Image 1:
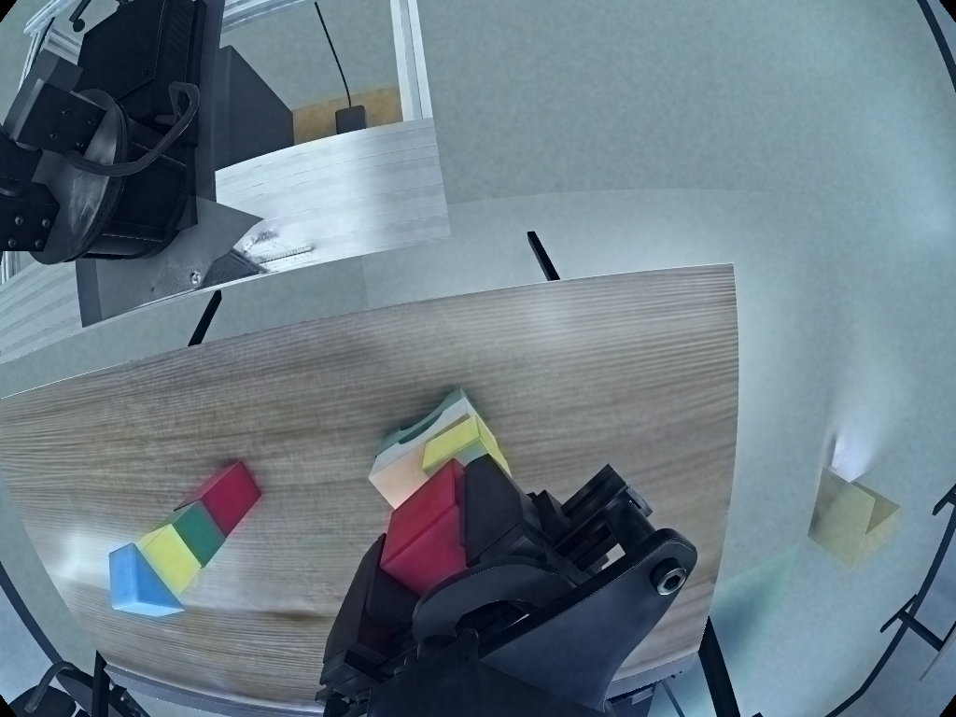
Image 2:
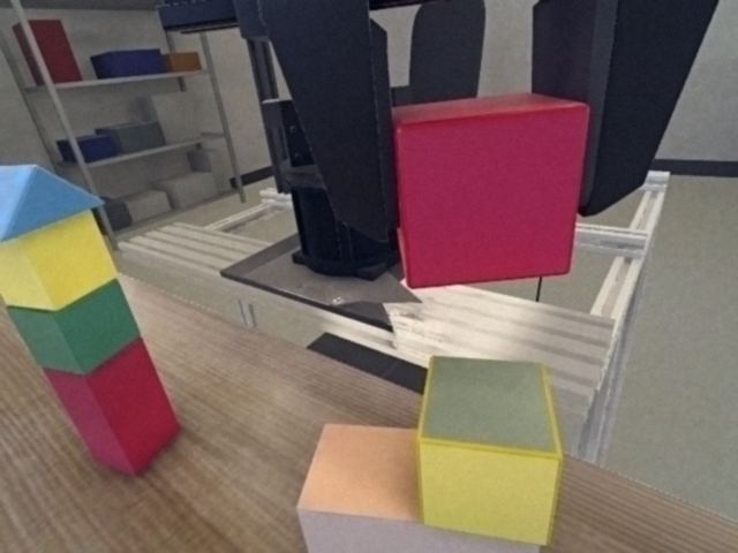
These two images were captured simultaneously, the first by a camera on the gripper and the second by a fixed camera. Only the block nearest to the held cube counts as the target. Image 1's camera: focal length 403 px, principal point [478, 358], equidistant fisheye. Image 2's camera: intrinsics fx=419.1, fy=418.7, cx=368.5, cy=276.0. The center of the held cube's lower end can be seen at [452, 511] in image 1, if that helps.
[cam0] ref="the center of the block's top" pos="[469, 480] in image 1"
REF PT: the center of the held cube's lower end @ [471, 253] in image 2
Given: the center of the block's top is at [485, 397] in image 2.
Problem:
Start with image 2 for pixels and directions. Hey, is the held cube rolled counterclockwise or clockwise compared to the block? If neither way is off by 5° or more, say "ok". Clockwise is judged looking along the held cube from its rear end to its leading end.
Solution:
counterclockwise
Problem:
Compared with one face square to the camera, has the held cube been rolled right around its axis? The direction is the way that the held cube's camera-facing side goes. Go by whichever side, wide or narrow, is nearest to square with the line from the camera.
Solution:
yes
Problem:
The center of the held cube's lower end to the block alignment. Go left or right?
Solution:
right
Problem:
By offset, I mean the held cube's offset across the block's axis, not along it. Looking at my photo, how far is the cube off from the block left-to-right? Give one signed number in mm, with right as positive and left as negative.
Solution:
-3.7 mm
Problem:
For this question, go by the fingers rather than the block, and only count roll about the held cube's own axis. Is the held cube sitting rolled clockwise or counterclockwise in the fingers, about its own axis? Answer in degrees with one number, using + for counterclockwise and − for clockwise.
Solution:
0
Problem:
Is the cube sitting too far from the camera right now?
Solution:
Yes
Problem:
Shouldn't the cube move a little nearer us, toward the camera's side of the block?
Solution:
Yes
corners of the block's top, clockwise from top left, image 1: [419, 470], [481, 435], [517, 489], [458, 521]
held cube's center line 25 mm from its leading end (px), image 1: [453, 556]
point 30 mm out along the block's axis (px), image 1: [473, 518]
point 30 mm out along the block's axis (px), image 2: [489, 284]
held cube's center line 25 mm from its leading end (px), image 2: [472, 133]
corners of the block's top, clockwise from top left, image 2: [429, 353], [545, 360], [565, 458], [414, 440]
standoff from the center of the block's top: 33.1 mm
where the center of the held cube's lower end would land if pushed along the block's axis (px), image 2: [470, 372]
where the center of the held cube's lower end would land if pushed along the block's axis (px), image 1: [450, 469]
